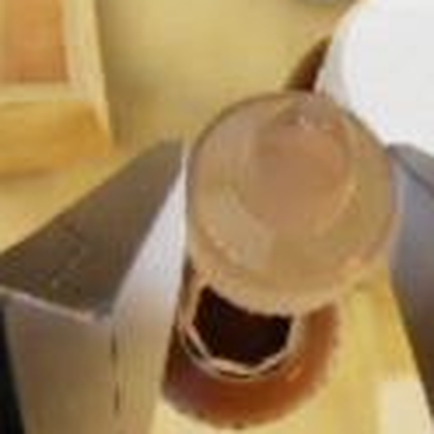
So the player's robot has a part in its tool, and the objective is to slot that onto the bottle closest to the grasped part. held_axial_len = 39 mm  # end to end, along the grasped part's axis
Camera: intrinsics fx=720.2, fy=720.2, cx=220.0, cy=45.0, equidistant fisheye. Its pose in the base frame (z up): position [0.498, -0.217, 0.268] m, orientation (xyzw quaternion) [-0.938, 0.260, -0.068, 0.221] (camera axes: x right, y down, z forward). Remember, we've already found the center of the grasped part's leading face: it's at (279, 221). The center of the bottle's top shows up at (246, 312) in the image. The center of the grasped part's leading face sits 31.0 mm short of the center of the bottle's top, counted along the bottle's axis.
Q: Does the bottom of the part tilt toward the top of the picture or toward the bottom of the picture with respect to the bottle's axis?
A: down
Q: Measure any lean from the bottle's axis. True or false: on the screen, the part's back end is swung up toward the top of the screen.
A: True
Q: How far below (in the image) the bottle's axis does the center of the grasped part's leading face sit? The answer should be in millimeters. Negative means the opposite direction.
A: -11.2
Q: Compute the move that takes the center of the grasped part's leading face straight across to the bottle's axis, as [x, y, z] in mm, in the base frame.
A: [-9.1, -7.6, 0.0]
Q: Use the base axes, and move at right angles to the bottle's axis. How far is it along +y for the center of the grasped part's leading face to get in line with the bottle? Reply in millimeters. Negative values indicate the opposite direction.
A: -7.6
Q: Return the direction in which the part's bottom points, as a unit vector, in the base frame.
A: [-0.07, -0.07, -1.00]
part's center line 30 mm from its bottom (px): (307, 143)
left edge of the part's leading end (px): (181, 220)
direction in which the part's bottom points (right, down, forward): [-0.03, 0.53, 0.85]
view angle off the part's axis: 19°
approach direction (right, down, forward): [-0.01, 0.45, 0.89]
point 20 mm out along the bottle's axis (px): (252, 300)
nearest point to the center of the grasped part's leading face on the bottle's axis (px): (256, 292)
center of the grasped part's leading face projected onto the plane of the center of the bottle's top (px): (265, 255)
